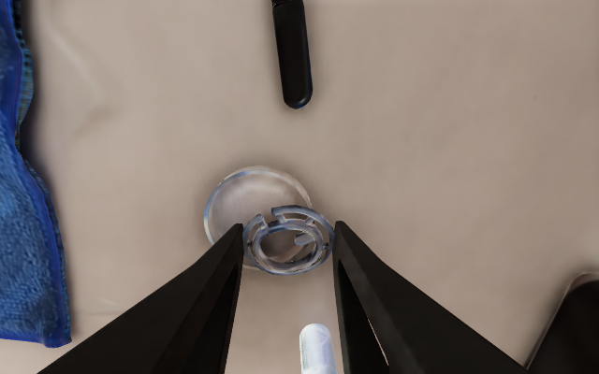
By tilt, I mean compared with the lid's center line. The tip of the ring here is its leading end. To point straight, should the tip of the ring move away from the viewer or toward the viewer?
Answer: away
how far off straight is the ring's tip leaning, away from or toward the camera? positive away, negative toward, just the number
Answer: -16°
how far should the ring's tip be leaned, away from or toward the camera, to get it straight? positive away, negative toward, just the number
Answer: +16°
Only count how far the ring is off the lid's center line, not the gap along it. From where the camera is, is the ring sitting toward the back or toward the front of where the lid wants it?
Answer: back
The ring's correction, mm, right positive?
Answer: -12.4 mm
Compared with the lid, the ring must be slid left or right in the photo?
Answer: Left
